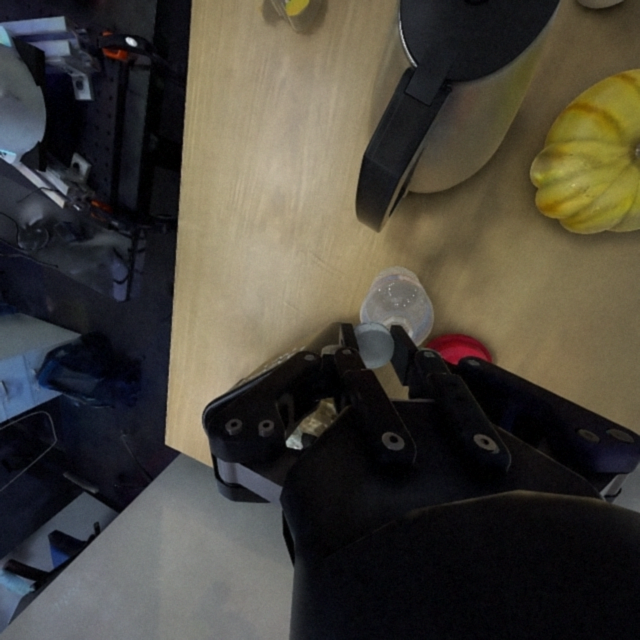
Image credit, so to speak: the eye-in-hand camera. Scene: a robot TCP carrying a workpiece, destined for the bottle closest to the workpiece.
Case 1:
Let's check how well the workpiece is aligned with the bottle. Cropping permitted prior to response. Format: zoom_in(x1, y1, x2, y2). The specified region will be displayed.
zoom_in(300, 270, 430, 400)
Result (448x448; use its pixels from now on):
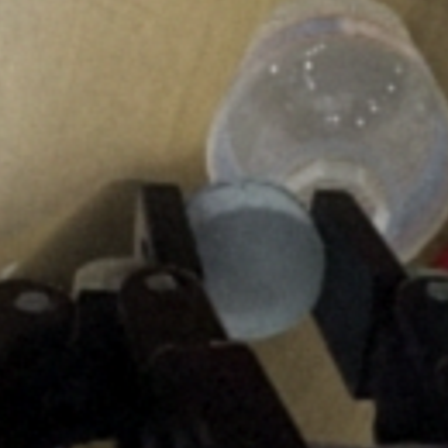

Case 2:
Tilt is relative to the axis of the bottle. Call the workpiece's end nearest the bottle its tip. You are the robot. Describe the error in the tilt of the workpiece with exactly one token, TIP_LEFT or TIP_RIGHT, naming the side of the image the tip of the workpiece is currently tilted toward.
TIP_LEFT

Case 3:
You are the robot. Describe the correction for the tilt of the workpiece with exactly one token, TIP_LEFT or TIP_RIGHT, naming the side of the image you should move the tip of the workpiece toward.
TIP_RIGHT

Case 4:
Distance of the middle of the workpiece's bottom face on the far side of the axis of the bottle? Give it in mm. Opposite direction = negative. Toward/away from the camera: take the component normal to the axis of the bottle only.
-3.1

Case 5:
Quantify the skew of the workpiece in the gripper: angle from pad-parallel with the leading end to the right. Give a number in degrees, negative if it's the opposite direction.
0

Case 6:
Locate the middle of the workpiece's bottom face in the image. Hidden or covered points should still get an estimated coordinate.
(238, 244)

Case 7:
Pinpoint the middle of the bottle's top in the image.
(329, 222)

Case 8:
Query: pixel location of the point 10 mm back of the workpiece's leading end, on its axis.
(247, 269)

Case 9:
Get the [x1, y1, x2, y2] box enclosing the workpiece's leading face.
[162, 174, 315, 311]

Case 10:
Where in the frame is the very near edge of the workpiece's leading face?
(246, 174)

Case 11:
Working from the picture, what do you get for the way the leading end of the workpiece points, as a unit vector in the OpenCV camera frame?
[0.01, -0.37, 0.93]

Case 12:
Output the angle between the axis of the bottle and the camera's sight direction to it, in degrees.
20

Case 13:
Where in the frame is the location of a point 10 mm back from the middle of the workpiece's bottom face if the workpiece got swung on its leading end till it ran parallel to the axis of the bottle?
(233, 265)

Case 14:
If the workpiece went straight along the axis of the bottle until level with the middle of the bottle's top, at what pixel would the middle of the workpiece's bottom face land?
(250, 199)
